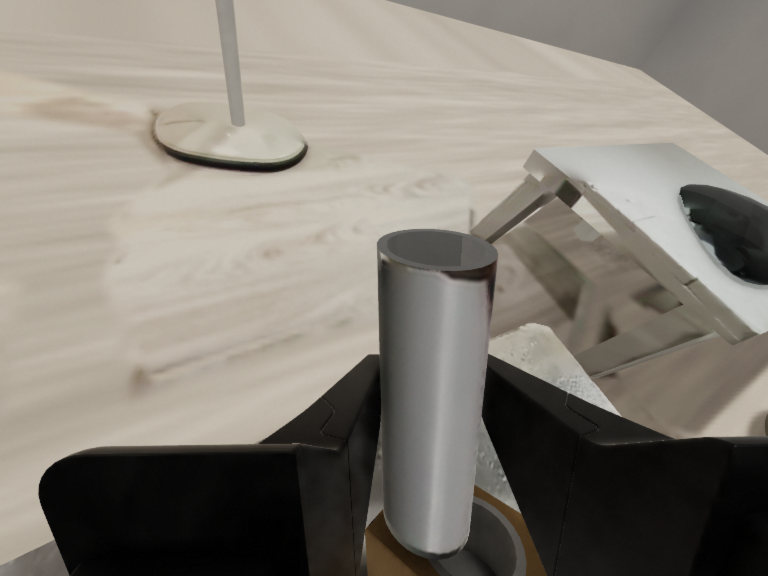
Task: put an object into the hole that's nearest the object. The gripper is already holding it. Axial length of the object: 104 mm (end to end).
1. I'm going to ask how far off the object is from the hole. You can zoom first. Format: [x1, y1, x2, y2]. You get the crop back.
[210, 146, 640, 576]
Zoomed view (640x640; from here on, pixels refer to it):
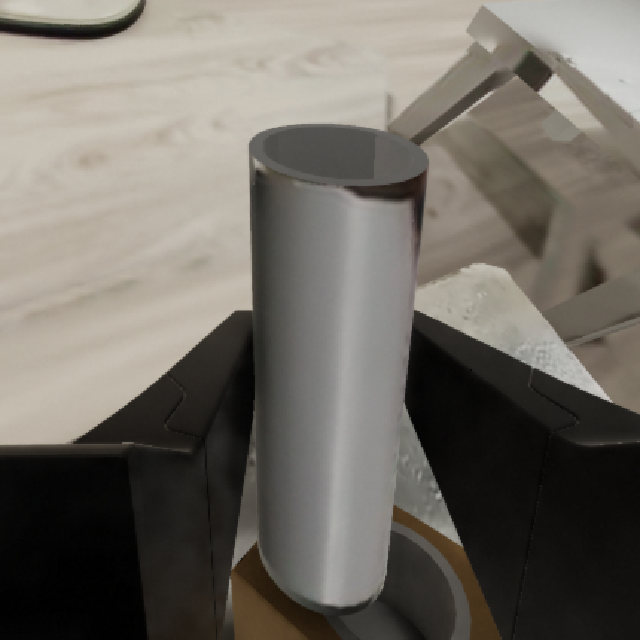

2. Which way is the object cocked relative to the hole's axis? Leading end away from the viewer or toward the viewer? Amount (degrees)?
0°

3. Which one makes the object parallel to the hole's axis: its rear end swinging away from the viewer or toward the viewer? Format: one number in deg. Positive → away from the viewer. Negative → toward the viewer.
0

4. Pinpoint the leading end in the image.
x=319, y=549

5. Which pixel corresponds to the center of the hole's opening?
x=385, y=584

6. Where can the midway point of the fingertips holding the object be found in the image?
x=311, y=331

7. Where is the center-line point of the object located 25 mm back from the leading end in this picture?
x=322, y=473

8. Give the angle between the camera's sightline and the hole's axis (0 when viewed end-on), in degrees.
34

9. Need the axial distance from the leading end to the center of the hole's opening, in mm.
9.8

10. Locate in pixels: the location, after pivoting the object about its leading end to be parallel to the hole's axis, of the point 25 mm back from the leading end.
x=320, y=472

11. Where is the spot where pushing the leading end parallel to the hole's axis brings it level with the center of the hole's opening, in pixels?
x=318, y=577

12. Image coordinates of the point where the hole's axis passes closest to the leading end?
x=387, y=556
